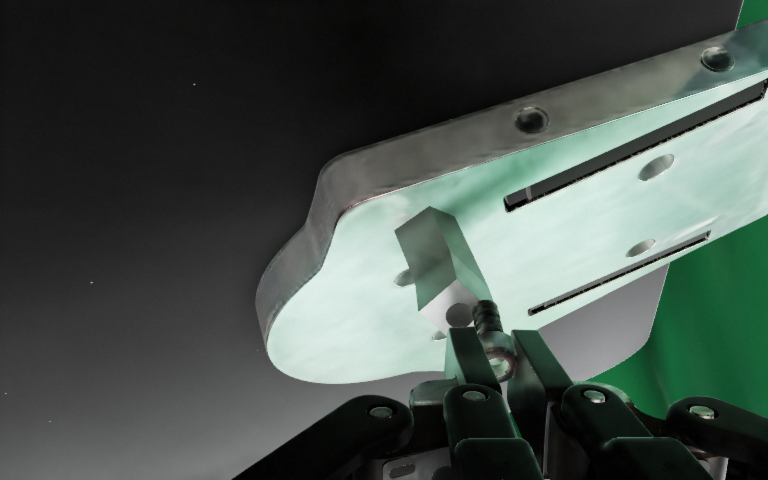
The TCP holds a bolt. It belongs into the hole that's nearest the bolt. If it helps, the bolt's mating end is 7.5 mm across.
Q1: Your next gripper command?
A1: Swing the bolt's tail end 3 degrees to the right and 8 degrees nearer to the camera, pivoting on its leading end. Move the bolt 7.4 mm to the left. Then slide it straight in.
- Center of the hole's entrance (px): [459, 315]
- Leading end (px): [485, 310]
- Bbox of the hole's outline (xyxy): [445, 303, 474, 328]
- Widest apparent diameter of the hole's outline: 29 px
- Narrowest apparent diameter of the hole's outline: 25 px
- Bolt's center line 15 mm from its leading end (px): [491, 344]
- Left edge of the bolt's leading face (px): [472, 313]
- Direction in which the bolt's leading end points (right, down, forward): [0.02, -0.51, 0.86]
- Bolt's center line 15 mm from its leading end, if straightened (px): [493, 337]
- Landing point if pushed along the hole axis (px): [484, 309]
